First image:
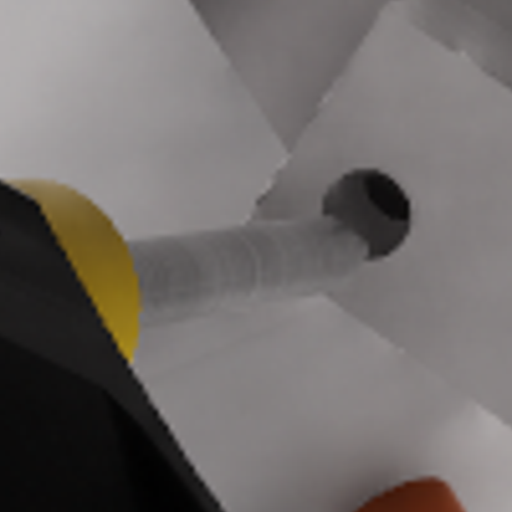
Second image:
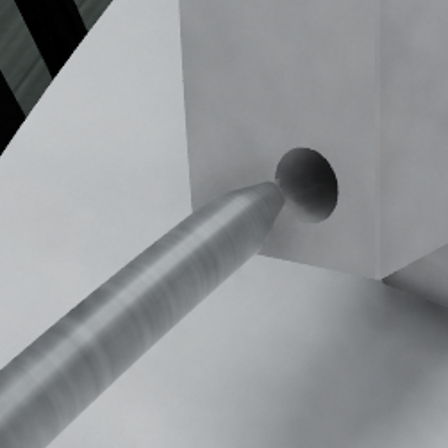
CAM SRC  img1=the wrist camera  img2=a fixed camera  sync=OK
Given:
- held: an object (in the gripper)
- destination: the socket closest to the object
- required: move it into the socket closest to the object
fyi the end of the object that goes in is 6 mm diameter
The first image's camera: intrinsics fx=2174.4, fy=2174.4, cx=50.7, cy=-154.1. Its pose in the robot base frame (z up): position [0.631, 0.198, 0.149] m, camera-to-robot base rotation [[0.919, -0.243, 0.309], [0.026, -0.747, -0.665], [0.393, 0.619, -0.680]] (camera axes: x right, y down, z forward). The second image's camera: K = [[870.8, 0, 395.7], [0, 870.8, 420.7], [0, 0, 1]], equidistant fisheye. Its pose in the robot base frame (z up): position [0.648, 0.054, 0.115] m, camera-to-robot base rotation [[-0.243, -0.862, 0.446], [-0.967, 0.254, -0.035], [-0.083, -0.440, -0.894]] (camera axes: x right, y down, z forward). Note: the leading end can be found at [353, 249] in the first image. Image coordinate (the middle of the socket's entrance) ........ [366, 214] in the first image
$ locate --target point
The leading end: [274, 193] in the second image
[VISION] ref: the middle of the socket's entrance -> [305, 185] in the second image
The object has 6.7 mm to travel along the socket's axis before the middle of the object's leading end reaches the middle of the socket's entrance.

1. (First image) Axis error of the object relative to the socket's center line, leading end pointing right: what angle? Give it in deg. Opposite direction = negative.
12.8
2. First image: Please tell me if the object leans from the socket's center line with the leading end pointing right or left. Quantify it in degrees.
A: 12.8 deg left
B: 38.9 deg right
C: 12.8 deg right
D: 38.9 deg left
C
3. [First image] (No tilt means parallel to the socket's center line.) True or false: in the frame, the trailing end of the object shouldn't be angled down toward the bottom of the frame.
False
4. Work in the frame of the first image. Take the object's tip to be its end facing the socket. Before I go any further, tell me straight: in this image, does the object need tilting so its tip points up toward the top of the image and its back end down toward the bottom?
Yes
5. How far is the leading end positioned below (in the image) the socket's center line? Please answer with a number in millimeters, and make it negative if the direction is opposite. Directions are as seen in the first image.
2
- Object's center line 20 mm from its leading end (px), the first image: [248, 266]
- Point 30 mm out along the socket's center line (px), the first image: [298, 275]
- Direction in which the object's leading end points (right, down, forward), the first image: [0.50, 0.10, 0.86]
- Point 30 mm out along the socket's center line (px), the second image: [53, 284]
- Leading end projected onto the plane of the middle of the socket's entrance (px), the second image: [319, 177]
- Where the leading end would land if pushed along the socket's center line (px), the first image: [366, 236]
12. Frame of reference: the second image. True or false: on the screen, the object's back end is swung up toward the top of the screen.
False
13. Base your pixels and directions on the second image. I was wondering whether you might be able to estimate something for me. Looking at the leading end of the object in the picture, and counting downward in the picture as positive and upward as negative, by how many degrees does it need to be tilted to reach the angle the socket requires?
+13.5°
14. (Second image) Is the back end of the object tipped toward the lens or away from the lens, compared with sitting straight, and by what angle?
Away from the lens, 2.3°
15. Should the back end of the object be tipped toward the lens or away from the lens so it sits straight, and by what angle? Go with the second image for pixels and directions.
Toward the lens, 2.3°
